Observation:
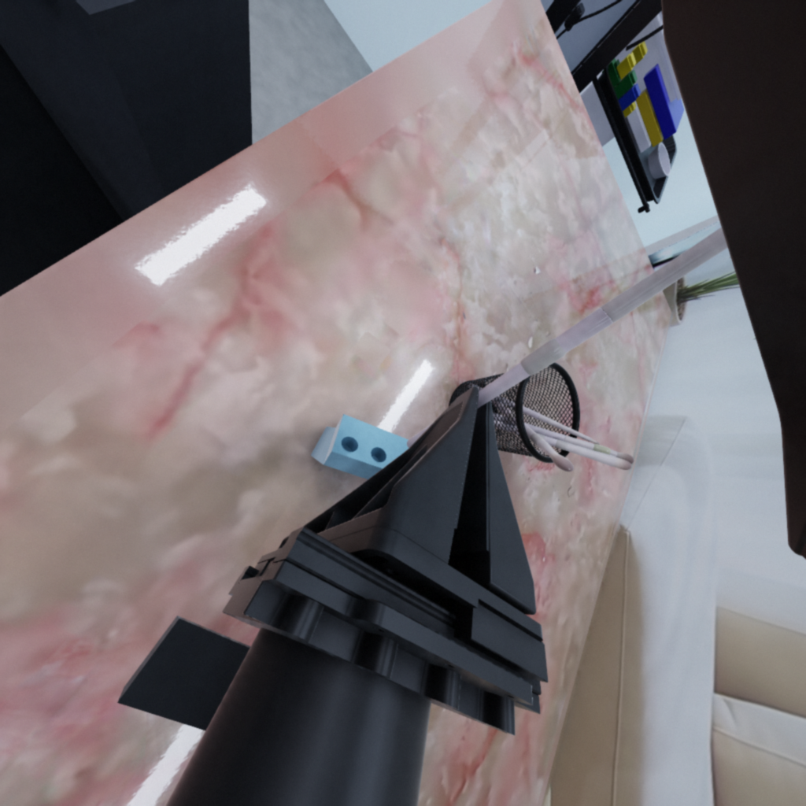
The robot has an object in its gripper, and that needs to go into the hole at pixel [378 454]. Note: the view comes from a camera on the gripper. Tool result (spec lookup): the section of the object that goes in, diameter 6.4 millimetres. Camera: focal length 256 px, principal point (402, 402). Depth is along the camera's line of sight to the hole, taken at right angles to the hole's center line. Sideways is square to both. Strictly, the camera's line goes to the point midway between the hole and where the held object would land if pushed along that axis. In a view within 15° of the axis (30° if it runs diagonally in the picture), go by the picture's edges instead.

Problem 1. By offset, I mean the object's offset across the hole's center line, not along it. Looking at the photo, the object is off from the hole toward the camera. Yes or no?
Yes

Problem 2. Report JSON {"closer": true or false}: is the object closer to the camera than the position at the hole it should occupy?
{"closer": true}

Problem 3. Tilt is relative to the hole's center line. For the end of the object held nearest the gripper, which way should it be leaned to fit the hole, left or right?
left

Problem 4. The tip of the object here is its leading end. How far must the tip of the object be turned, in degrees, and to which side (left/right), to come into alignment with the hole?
9 degrees, right

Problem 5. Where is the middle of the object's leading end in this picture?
(408, 445)

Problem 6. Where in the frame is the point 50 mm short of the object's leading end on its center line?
(473, 403)

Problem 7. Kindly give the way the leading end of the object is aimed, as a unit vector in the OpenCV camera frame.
[-0.61, 0.51, 0.60]

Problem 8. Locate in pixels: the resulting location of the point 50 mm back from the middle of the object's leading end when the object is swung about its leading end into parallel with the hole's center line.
(459, 392)

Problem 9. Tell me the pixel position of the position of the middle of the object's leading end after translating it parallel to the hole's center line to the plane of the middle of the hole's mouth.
(388, 466)
